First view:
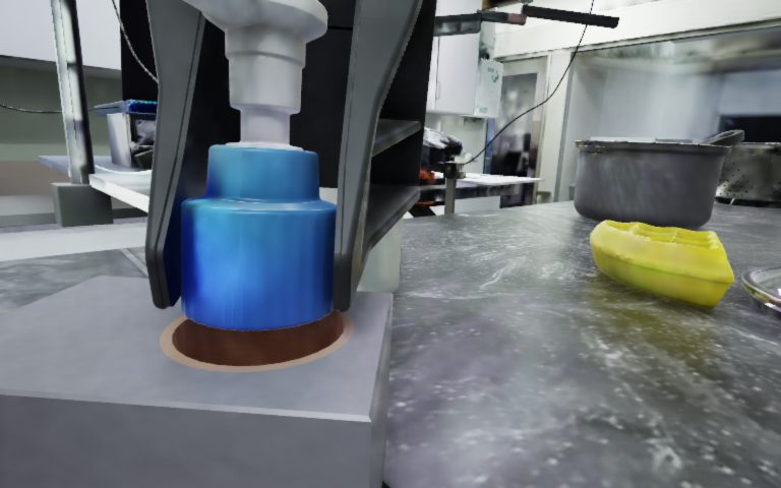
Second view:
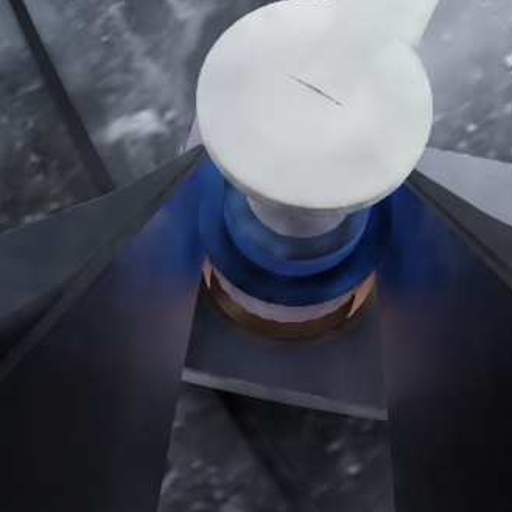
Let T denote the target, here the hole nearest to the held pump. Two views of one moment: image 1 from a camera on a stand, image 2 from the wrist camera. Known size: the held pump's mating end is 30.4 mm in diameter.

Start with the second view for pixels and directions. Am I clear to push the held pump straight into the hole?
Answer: Not yet. Swing the held pump's top 3° away from the viewer, pivoting on its lower end. Then push it straight in.
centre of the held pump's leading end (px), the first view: [262, 305]
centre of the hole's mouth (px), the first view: [262, 326]
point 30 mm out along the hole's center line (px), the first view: [259, 181]
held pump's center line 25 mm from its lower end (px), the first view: [263, 183]
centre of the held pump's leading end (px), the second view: [291, 242]
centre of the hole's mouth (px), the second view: [290, 250]
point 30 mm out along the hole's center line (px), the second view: [303, 191]
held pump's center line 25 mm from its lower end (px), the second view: [298, 198]
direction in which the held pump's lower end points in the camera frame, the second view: [-0.04, 0.44, 0.90]
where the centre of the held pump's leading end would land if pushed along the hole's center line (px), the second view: [289, 249]
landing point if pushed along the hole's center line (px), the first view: [263, 326]
